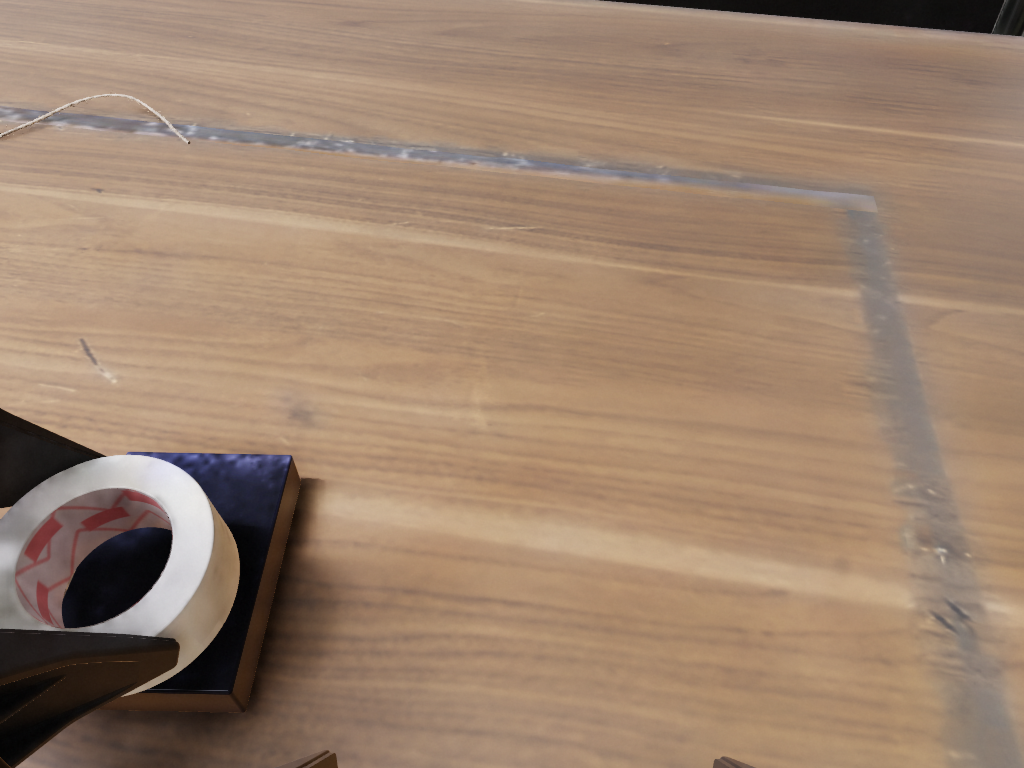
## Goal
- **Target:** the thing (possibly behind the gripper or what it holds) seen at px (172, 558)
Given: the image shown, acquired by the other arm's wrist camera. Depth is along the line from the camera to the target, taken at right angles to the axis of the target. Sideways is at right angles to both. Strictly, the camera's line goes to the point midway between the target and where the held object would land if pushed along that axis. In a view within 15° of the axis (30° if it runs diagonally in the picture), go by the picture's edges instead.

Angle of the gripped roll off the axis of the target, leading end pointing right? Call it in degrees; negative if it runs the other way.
4
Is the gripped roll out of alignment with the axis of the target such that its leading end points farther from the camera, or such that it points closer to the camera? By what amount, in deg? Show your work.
Leading end at (133, 588)
20 mm back along its center line: (106, 564)
If it were straight, that would be at (108, 558)
The difference has a component of 3.9 px closer to the camera
At about 2.66 px/mm, that's 3.9 / 2.66 = 1.5 mm
Its upper end leans asin(1.5 / 20) = 4° that way, so its leading end points farther from the camera
Answer: Farther, 4 deg
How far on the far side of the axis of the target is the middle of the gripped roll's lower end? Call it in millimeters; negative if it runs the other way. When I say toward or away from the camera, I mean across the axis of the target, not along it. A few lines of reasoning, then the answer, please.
Leading end at (133, 588), target at (172, 558)
Gap along the axis ≈ 16.5 mm
Pushed straight on, it lands at (151, 610)
Its miss has a component of 30.9 px closer to the camera
Scale that way ≈ 2.39 px/mm
Offset = 30.9 / 2.39 = 12.9 mm
Answer: -12.9
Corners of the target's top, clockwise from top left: (126, 450), (293, 453), (231, 694), (20, 690)
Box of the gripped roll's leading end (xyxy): [20, 495, 239, 699]
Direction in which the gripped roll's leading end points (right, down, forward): [-0.02, 0.58, 0.81]
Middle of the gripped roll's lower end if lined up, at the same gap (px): (156, 534)
